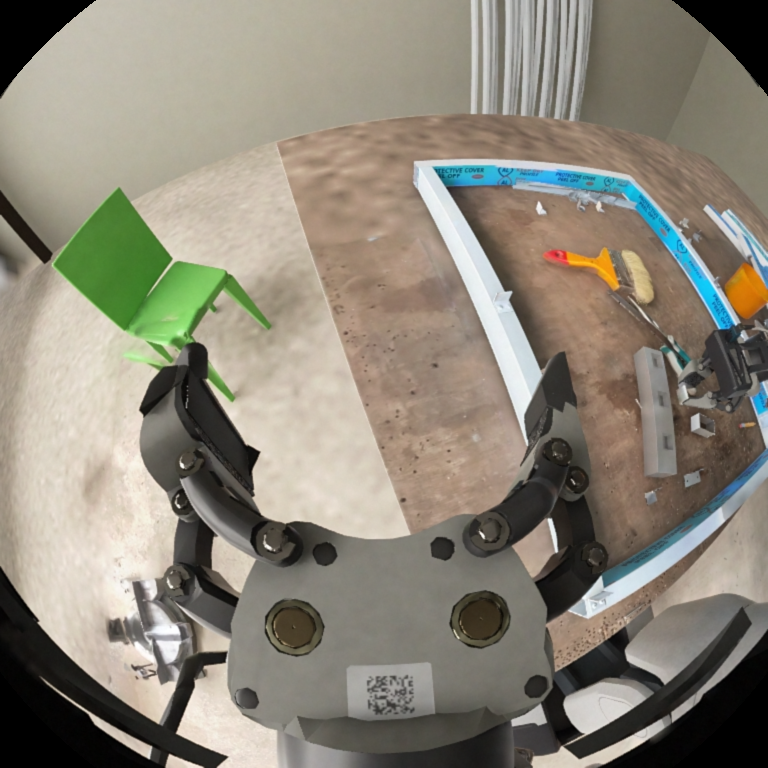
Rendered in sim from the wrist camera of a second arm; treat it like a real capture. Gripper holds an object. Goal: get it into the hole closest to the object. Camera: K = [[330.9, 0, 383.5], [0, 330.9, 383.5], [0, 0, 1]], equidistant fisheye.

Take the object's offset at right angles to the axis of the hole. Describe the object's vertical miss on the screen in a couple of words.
Too far down

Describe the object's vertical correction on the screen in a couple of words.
Move it up

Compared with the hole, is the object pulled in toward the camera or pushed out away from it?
Pushed out
